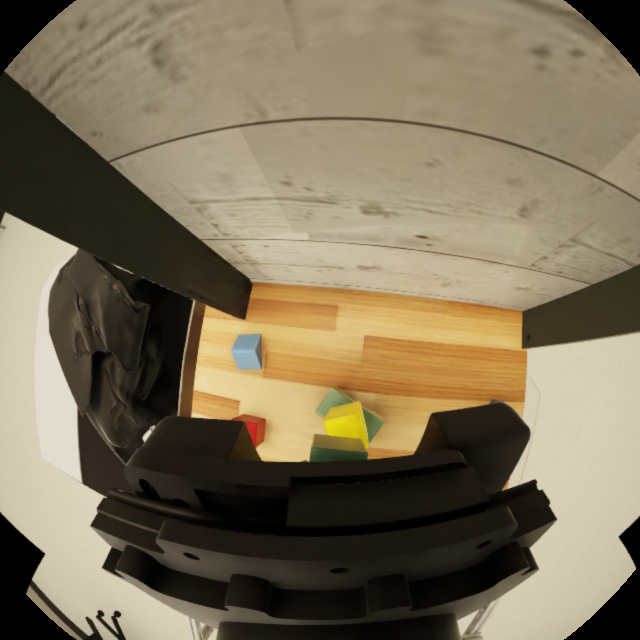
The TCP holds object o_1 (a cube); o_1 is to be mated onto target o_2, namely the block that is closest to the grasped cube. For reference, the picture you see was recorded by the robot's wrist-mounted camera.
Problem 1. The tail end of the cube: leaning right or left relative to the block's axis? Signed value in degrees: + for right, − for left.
6
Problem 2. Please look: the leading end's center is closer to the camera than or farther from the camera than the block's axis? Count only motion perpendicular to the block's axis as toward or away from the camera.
farther
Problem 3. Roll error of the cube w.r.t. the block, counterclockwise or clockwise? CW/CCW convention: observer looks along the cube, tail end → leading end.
clockwise
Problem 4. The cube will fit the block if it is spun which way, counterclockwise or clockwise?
counterclockwise
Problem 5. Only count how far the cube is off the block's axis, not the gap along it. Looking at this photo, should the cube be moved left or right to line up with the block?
It should be moved right.
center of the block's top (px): (346, 434)
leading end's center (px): (334, 457)
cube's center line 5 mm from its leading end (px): (335, 460)
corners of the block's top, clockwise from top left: (322, 420), (360, 411), (369, 448), (331, 456)
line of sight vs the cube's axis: 20°
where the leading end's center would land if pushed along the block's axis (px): (338, 442)
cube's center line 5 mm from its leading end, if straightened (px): (334, 460)
